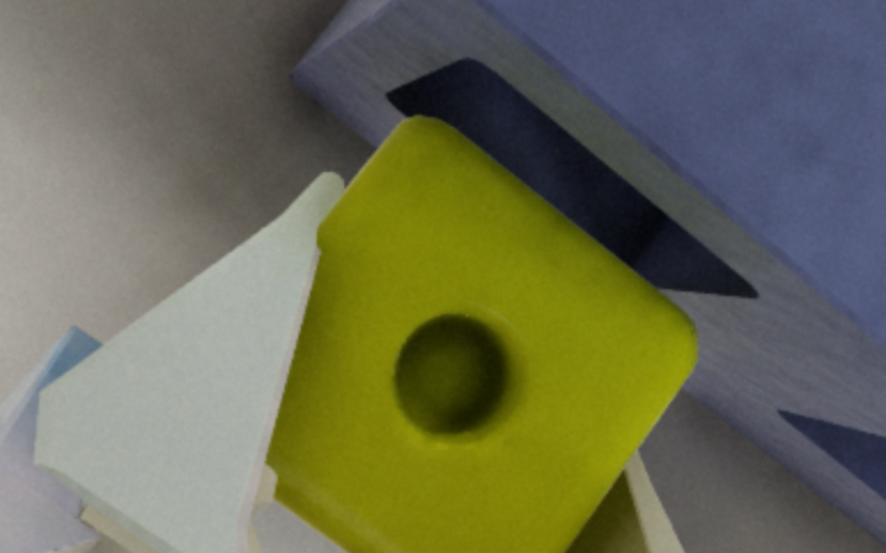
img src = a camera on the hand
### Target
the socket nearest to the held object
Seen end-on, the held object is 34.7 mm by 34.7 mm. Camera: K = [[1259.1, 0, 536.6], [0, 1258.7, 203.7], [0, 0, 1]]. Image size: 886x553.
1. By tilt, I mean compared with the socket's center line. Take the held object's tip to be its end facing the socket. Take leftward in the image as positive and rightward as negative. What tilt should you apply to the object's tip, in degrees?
1.6°
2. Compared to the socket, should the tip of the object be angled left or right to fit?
Left.
